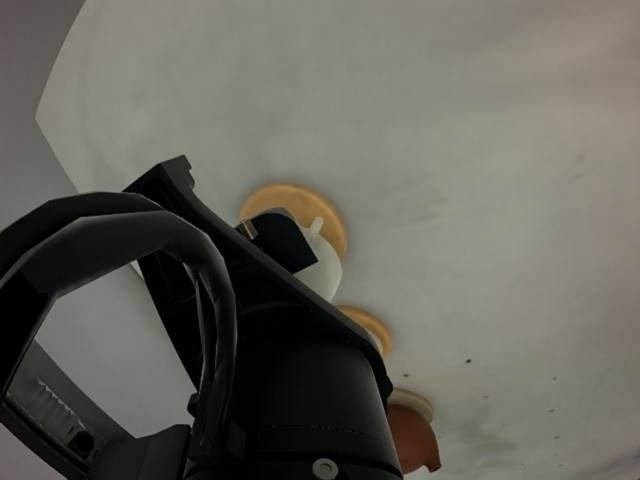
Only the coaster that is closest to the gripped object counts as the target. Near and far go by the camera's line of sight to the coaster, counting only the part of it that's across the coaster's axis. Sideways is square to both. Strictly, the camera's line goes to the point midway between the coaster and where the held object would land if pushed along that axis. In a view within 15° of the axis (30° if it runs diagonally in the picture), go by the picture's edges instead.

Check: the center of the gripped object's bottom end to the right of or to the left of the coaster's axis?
right
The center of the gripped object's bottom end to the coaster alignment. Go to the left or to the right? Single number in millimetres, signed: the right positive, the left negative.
-12.5
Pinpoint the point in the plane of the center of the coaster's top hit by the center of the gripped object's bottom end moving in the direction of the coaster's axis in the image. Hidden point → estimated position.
(305, 248)
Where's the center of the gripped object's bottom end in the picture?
(296, 264)
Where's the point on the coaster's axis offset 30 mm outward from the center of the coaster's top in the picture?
(269, 267)
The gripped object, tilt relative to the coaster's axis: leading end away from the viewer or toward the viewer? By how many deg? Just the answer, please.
1.7° away
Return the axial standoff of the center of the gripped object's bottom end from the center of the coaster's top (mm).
17.1
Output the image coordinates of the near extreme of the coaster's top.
(313, 196)
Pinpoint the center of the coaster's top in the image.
(288, 239)
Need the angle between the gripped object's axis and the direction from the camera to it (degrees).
41.1
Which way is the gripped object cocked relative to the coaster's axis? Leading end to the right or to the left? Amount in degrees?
0.9° right
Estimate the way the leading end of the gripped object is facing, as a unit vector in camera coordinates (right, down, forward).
[0.28, -0.51, 0.82]
